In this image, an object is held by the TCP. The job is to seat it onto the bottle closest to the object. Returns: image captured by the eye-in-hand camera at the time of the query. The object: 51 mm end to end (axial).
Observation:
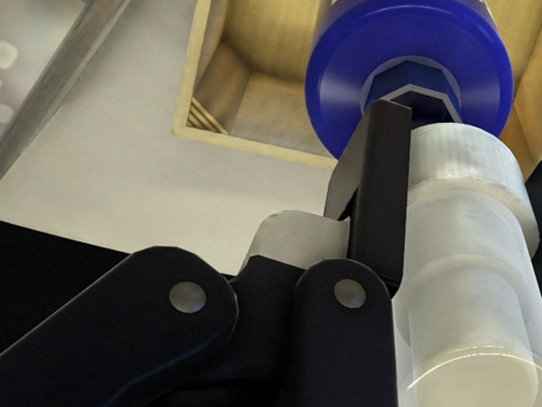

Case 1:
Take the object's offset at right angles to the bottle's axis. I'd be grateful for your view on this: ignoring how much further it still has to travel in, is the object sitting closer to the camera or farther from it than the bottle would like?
closer
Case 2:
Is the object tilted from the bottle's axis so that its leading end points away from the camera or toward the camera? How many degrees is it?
Toward, 1.1 degrees
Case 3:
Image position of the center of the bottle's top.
(413, 130)
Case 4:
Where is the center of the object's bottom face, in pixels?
(444, 193)
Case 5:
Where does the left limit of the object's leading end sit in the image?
(364, 203)
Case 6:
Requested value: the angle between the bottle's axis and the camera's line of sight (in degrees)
26.2 degrees
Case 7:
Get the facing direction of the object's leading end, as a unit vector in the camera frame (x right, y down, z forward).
[-0.07, -0.40, 0.91]
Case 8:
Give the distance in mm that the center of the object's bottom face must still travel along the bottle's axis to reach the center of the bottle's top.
39.5 mm
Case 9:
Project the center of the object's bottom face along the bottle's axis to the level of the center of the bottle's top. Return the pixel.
(430, 100)
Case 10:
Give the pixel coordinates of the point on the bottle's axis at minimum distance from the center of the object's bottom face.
(421, 228)
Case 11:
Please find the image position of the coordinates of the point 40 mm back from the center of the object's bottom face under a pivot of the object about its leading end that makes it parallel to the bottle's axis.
(466, 348)
